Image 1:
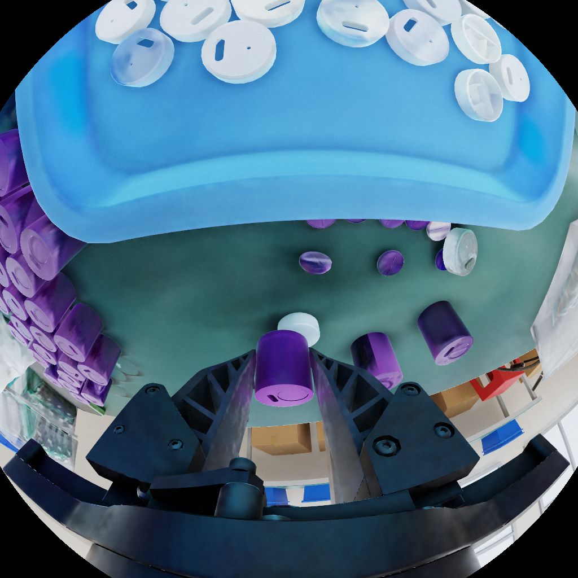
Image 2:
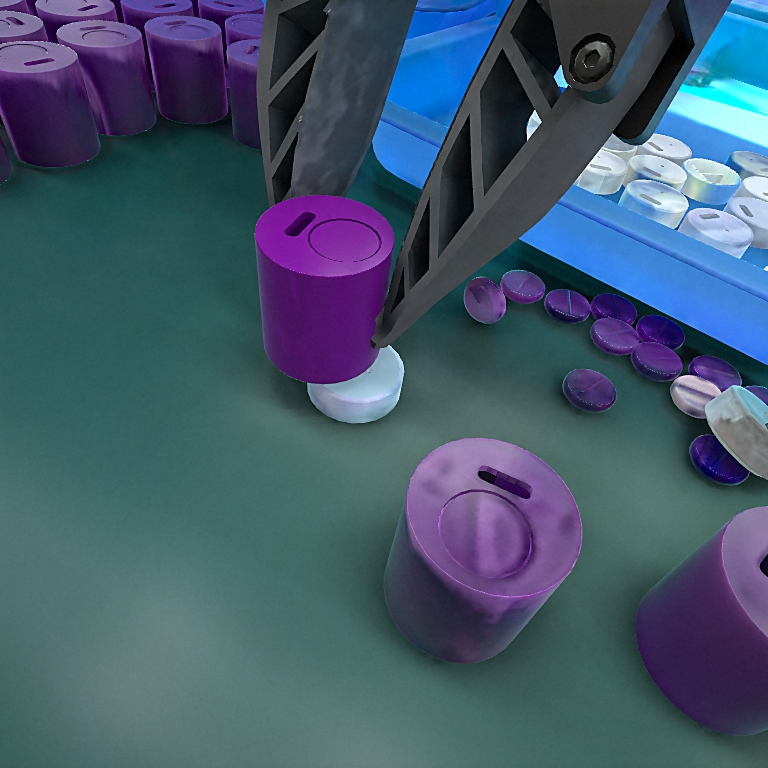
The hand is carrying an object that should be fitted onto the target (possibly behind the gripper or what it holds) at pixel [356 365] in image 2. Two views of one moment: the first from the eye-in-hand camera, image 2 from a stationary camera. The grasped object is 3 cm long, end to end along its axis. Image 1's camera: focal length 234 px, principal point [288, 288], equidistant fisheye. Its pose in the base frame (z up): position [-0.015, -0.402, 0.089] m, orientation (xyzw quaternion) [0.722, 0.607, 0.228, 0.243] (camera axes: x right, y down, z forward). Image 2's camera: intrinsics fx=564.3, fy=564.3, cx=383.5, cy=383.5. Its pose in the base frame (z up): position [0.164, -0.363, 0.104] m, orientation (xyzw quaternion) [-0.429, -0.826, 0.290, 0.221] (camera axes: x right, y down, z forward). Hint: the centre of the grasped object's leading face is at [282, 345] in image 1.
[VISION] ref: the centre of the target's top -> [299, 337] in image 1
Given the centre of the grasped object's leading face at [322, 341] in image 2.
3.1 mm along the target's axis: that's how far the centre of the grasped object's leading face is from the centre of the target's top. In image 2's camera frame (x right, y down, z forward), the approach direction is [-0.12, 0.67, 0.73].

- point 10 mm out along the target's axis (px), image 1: [300, 352]
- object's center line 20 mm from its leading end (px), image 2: [324, 273]
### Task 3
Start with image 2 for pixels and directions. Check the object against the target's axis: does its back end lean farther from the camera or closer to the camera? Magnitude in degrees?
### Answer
1.4° closer
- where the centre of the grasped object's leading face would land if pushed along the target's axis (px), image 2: [322, 350]
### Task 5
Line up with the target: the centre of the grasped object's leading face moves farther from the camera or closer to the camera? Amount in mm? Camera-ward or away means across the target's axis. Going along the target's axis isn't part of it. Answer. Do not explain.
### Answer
4.0 mm closer
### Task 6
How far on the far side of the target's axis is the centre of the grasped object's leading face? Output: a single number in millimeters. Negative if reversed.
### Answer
4.0
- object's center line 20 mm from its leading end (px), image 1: [283, 378]
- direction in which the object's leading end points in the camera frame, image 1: [-0.04, -0.65, 0.76]
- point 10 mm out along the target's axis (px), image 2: [360, 334]
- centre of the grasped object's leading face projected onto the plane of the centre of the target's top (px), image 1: [282, 340]
